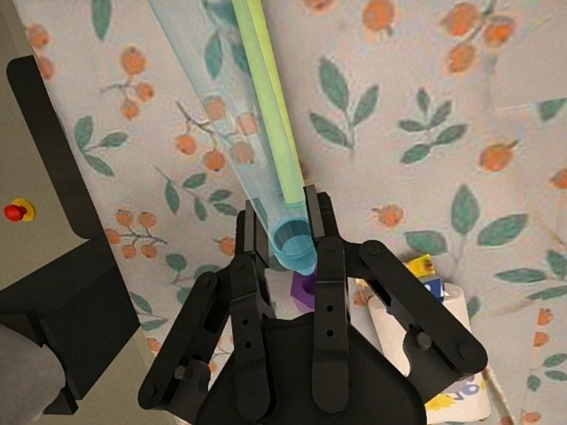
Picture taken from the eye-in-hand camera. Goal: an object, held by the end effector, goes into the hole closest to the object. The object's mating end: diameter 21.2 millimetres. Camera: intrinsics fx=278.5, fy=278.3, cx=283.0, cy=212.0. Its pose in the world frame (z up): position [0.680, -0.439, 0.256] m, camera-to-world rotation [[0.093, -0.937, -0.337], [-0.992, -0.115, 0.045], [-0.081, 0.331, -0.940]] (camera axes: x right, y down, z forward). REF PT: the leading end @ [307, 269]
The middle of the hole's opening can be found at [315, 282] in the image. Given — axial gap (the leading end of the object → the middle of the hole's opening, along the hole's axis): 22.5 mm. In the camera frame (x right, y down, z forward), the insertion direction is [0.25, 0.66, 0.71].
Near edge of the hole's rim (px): [319, 294]
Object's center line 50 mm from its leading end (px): [290, 228]
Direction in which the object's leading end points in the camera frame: [0.26, 0.65, 0.71]
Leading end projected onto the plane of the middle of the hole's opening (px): [312, 283]
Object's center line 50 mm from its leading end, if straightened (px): [291, 227]
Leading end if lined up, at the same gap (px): [310, 267]
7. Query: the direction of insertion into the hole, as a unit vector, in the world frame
[-0.83, -0.29, -0.47]
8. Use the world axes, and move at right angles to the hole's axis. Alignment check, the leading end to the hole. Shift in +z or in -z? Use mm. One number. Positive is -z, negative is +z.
1
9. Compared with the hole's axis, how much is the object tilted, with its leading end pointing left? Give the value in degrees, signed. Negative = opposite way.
-1
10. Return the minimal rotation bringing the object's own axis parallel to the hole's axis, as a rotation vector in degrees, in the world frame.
[0, 1, -1]
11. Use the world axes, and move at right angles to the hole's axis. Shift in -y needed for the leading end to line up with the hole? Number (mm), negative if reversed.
2
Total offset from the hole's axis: 3 mm
